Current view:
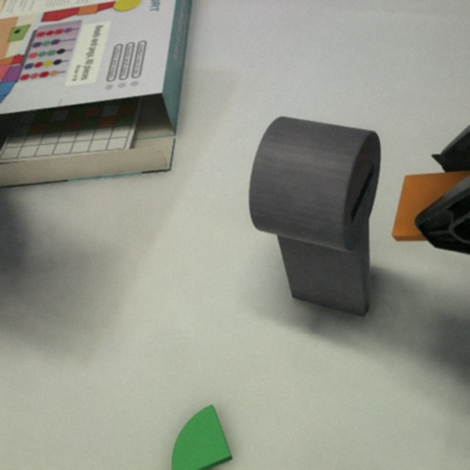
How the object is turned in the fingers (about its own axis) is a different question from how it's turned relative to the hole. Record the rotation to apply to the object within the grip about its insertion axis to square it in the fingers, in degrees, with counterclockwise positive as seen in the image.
-14.5°

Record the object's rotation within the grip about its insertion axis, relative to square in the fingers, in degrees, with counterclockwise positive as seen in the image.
+14.5°

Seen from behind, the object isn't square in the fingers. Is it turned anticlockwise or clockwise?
anticlockwise

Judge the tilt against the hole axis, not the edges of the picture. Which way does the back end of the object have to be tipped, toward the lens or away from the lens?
Away from the lens

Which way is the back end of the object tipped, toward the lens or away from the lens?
Toward the lens

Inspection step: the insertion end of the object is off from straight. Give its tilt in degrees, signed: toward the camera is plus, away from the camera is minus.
-15.5°

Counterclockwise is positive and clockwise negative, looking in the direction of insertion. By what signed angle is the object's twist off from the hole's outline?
+14.3°

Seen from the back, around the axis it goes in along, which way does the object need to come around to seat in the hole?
Clockwise

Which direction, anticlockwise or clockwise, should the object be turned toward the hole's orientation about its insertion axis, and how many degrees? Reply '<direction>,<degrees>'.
clockwise,14.3

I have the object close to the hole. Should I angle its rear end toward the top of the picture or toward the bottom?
Bottom

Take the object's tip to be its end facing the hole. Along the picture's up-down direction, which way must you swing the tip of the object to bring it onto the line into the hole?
Upward

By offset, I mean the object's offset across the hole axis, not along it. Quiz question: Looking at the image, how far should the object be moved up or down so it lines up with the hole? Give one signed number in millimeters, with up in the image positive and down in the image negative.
+3 mm

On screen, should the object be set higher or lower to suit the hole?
higher
